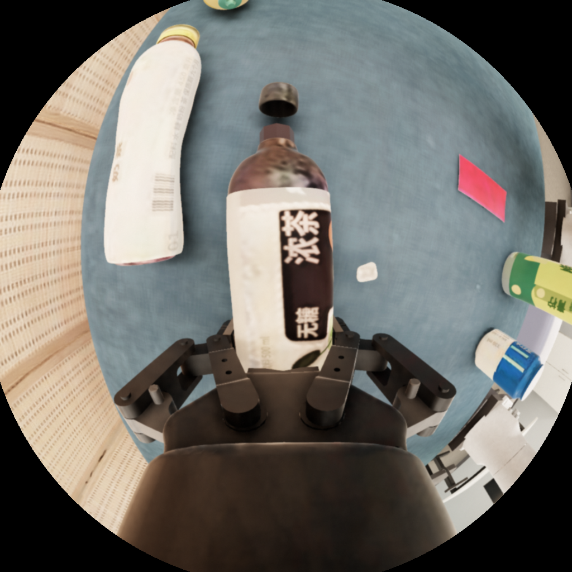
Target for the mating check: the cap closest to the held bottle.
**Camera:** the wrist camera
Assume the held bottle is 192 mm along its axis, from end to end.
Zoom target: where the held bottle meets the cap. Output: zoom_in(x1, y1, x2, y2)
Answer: zoom_in(190, 70, 360, 240)
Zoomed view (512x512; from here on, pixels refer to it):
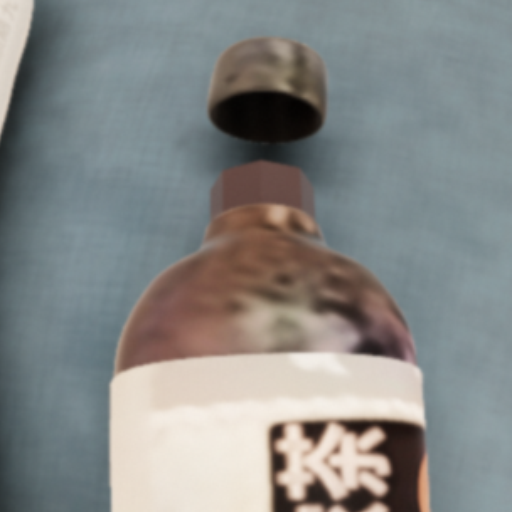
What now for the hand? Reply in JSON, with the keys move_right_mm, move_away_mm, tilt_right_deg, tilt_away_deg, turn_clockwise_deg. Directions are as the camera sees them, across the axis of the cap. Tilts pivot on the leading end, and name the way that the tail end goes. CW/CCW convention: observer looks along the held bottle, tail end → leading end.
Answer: {"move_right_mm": -0.5, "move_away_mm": 0.4, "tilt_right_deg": -5, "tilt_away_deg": 7, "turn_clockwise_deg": 0}
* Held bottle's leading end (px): [261, 187]
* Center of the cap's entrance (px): [266, 118]
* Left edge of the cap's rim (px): [213, 115]
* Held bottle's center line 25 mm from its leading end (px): [264, 279]
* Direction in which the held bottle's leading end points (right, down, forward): [-0.03, -0.99, -0.15]
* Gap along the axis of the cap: 21 mm
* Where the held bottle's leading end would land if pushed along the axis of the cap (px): [268, 117]
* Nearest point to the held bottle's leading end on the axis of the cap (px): [259, 188]
